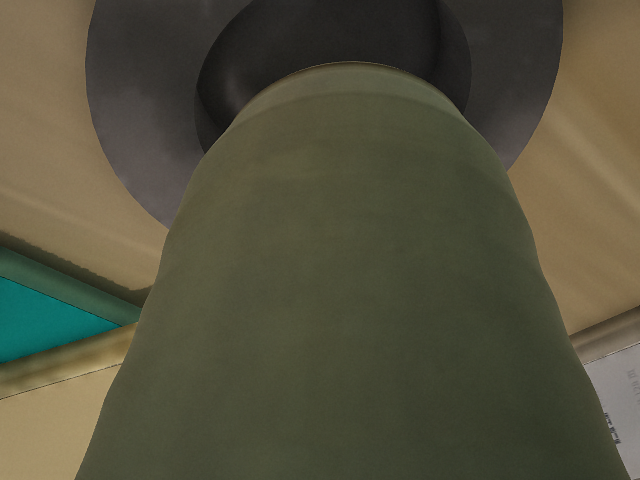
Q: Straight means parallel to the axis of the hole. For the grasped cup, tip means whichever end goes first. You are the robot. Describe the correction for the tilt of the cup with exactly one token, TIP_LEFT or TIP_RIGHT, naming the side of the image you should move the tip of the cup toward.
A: TIP_LEFT
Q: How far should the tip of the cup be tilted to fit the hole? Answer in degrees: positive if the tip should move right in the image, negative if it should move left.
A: -11°
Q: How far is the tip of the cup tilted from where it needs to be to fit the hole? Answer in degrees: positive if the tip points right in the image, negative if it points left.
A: +11°
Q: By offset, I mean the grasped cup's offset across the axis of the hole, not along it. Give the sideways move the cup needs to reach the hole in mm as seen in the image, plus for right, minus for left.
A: +2.6 mm
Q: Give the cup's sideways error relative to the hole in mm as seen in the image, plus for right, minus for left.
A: -2.6 mm
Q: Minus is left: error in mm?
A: -2.6 mm
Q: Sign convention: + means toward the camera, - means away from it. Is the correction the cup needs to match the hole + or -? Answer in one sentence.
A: The correction is +.
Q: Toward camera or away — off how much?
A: 6.9 mm away from the camera.
